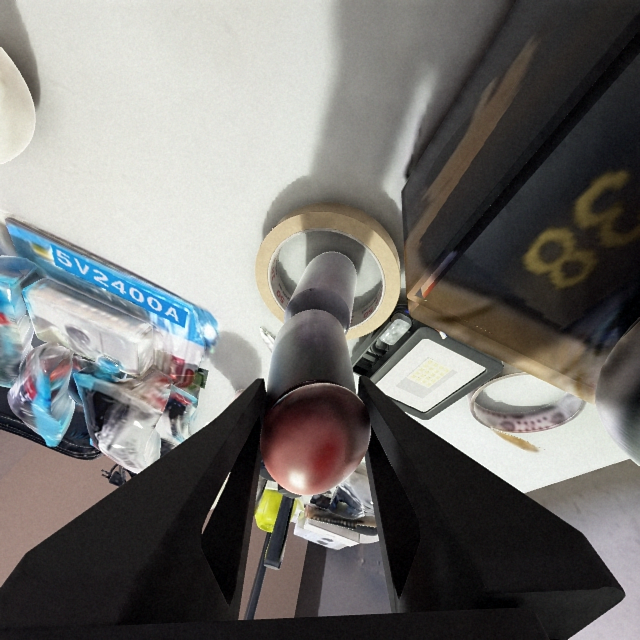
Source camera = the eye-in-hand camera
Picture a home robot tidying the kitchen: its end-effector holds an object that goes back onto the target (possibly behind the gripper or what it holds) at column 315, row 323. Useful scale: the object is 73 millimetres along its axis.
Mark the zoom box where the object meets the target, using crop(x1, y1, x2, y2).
crop(150, 230, 480, 560)
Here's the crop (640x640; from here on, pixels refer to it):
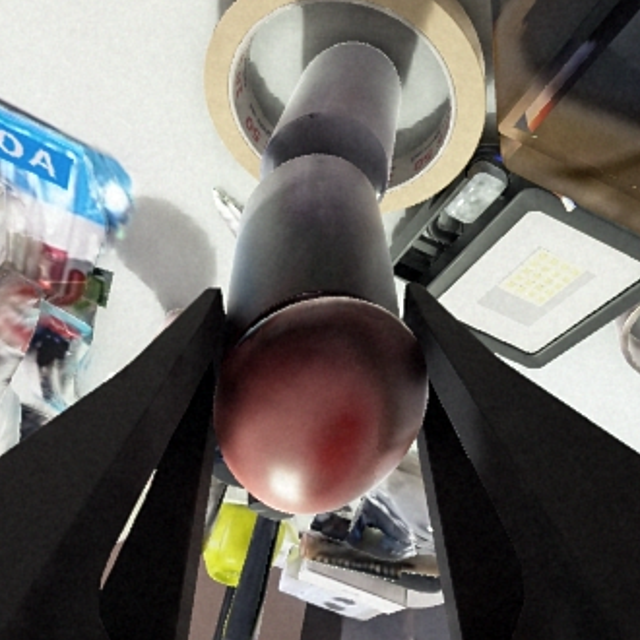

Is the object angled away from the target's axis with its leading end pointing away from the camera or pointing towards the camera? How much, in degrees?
Away, 20°

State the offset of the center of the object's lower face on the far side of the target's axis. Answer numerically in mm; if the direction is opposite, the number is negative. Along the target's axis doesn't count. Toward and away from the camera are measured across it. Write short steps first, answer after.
Leading end at (308, 234), target at (321, 182)
Gap along the axis ≈ 17.4 mm
Pushed straight on, it lands at (320, 195)
Its miss has a component of 12.8 px away from the camera
Scale that way ≈ 2.44 px/mm
Offset = 12.8 / 2.44 = 5.2 mm
Final answer: +5.2
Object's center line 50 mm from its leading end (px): (311, 354)
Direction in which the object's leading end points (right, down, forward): [-0.05, -0.37, 0.93]
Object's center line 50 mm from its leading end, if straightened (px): (257, 397)
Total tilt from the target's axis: 21°
